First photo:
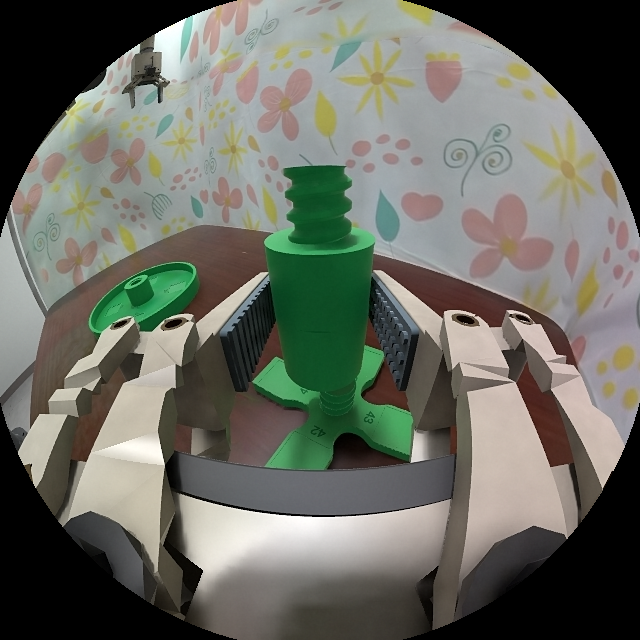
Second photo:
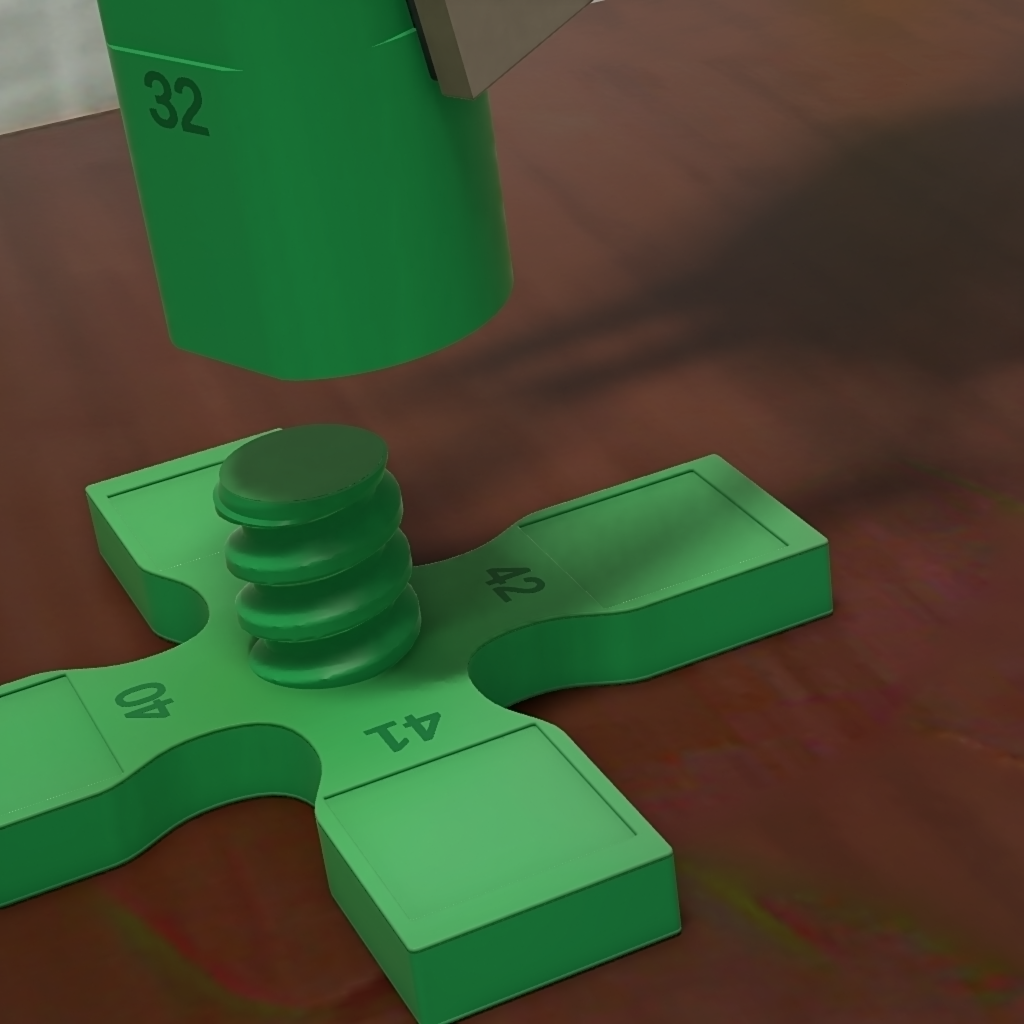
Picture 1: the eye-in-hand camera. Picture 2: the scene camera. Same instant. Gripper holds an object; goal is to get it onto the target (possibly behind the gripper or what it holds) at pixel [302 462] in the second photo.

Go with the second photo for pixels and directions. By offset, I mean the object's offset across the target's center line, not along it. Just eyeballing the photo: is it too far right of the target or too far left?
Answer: It's too far right.

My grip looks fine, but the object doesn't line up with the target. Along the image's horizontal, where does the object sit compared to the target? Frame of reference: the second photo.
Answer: To the right of it.

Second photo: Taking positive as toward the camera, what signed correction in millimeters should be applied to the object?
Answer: -4.5 mm

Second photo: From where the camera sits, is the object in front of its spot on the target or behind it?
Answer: in front

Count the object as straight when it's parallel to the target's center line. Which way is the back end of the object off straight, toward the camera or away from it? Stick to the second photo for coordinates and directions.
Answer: Toward the camera, by 2°.

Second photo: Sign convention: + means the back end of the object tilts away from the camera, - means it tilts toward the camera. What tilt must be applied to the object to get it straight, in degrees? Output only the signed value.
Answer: +2

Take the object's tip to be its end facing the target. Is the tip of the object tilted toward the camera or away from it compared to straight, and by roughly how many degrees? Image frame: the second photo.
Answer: Away from the camera, 2°
